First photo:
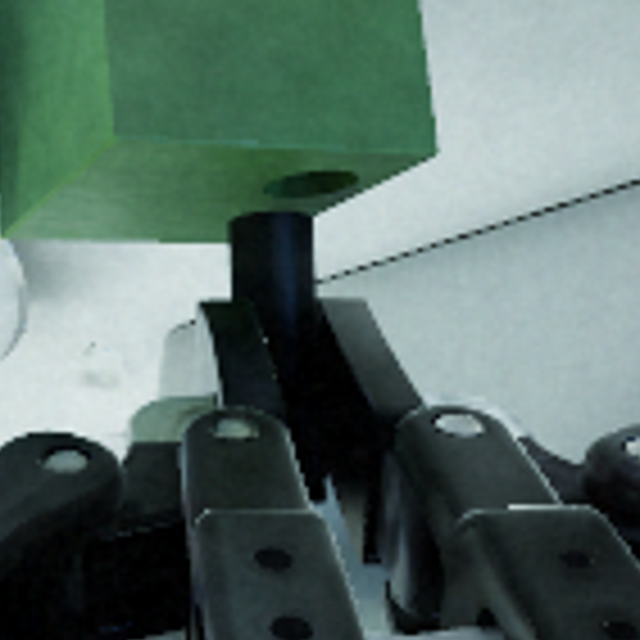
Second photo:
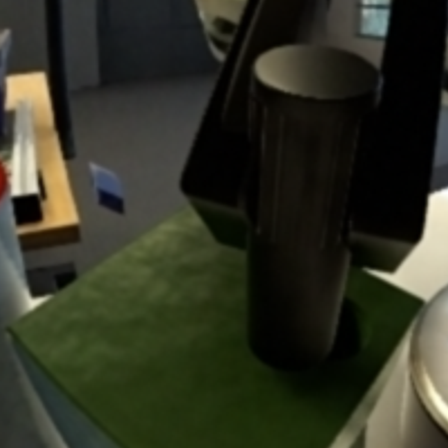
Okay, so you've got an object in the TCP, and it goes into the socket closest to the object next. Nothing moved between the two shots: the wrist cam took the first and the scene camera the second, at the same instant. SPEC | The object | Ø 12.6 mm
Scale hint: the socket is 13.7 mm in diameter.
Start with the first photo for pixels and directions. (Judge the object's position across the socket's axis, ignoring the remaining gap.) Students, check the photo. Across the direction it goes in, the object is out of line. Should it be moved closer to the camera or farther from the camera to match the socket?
Closer

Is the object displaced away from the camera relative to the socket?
Yes

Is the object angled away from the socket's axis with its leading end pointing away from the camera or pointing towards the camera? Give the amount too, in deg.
0 degrees

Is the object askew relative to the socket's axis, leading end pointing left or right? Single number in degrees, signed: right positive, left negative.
3
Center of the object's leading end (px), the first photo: (270, 220)
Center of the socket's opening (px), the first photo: (310, 184)
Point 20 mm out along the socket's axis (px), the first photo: (325, 320)
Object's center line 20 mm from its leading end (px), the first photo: (275, 352)
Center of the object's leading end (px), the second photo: (290, 336)
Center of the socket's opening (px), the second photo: (328, 324)
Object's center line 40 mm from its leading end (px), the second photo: (315, 87)
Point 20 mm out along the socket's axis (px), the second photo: (353, 234)
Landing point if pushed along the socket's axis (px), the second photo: (287, 348)
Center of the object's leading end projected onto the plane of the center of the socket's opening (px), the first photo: (268, 199)
